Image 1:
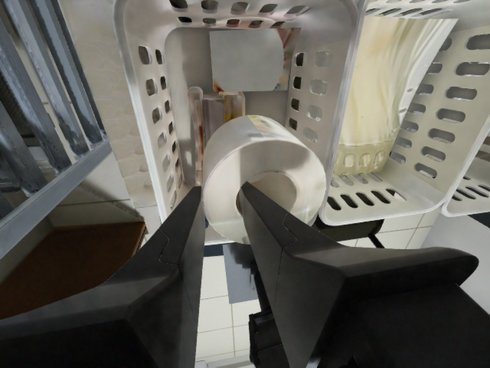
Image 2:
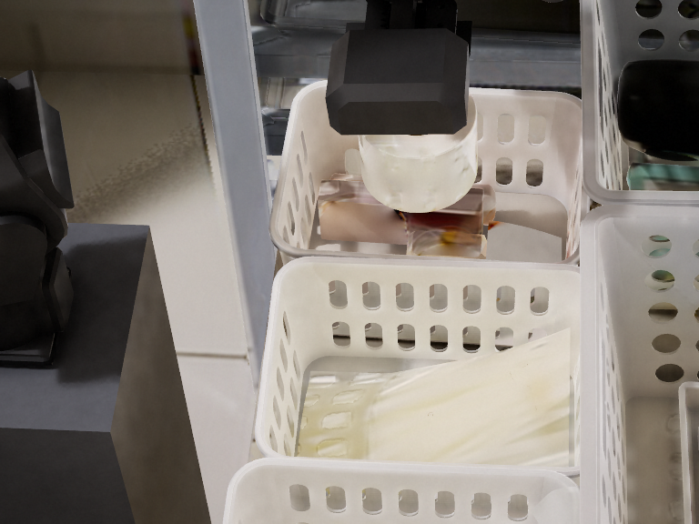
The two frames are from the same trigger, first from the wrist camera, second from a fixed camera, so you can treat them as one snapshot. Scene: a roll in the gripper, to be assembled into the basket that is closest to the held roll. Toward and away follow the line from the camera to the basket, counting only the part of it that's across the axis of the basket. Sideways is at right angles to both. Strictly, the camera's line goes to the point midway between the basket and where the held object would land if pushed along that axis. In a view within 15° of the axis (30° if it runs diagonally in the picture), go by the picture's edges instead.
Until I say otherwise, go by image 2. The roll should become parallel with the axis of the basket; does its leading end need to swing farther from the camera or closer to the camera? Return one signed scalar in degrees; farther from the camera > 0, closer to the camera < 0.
-1

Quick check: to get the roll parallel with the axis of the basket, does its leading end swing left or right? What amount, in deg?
1° left

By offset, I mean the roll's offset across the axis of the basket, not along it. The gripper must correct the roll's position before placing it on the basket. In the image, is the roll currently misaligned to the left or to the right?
To the left

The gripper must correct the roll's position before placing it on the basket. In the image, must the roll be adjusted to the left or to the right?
To the right

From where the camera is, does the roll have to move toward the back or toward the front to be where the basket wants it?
back

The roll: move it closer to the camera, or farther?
Farther
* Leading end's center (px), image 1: (250, 162)
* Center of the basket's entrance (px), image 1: (245, 150)
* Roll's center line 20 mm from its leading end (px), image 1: (257, 177)
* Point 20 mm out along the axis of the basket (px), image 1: (251, 162)
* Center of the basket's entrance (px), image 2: (434, 170)
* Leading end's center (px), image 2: (419, 168)
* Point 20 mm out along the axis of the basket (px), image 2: (433, 144)
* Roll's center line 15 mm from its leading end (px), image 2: (418, 148)
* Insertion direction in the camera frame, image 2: [0.04, 0.62, 0.78]
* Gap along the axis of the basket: 3.8 mm
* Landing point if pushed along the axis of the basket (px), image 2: (419, 172)
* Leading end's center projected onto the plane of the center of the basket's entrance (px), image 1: (249, 160)
